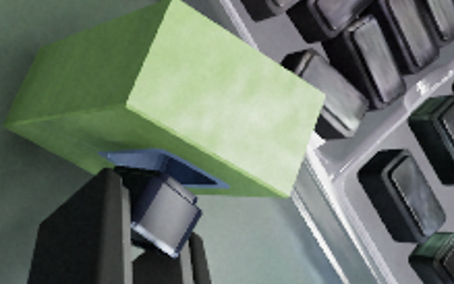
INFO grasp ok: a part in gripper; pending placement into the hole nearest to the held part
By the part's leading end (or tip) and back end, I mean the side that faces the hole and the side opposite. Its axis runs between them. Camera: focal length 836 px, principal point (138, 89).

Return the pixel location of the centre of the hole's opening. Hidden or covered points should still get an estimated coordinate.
(159, 169)

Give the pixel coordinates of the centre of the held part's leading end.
(155, 180)

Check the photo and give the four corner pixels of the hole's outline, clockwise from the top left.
(103, 154), (162, 151), (222, 185), (157, 184)

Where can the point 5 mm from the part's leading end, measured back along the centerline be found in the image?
(143, 200)

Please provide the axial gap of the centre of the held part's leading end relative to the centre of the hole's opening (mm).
4.1

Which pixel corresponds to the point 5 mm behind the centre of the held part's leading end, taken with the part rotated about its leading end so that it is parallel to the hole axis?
(146, 202)

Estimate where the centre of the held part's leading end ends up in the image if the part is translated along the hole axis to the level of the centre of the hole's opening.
(162, 163)

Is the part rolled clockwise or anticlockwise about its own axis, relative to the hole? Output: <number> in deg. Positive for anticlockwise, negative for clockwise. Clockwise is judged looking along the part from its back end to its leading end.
-2

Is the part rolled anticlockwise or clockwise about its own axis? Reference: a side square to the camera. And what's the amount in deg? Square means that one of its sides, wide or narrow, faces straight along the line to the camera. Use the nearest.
26° clockwise

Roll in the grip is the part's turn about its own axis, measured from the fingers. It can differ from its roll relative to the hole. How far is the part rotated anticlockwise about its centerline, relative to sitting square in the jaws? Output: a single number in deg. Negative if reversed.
1

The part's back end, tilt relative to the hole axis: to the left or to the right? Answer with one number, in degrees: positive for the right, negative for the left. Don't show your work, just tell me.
-9

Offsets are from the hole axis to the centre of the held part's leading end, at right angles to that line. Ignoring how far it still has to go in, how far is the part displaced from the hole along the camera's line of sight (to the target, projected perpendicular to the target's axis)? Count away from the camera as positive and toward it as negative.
-6.2 mm

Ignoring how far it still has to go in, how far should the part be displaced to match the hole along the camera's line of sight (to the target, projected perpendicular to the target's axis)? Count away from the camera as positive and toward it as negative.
+6.2 mm
